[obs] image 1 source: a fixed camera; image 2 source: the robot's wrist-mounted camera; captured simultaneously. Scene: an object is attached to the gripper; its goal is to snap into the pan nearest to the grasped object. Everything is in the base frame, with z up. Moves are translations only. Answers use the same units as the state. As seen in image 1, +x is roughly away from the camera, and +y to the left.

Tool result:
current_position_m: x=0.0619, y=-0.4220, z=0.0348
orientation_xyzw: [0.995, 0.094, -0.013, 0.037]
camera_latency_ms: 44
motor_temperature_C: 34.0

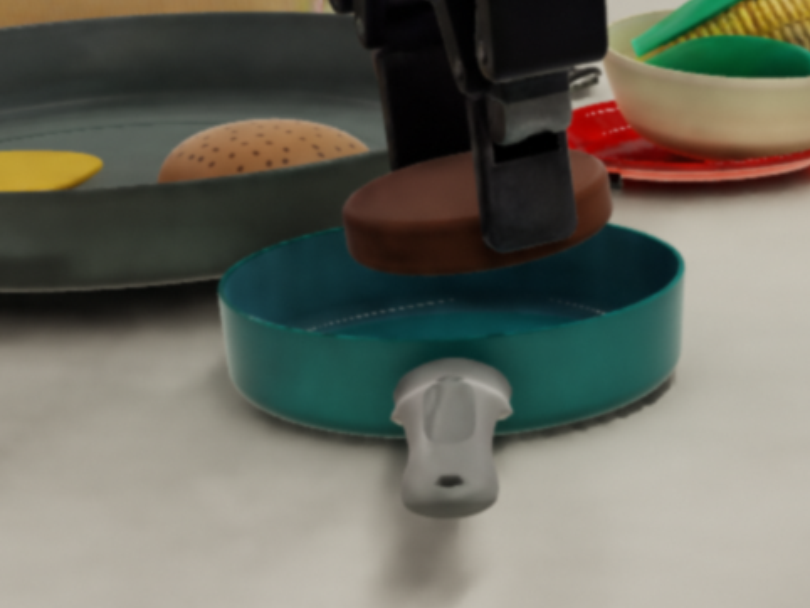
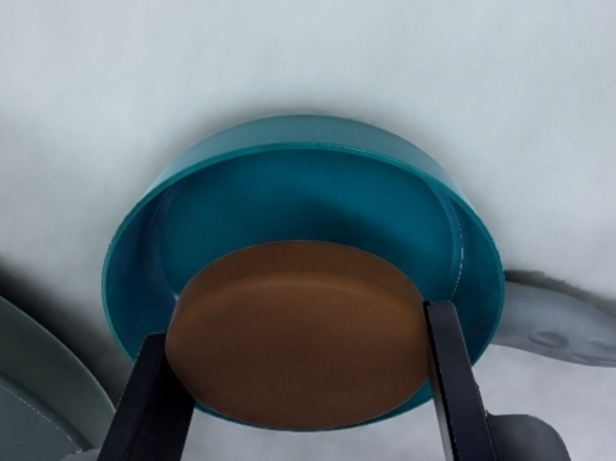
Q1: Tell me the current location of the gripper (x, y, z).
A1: x=0.0619, y=-0.4220, z=0.0348
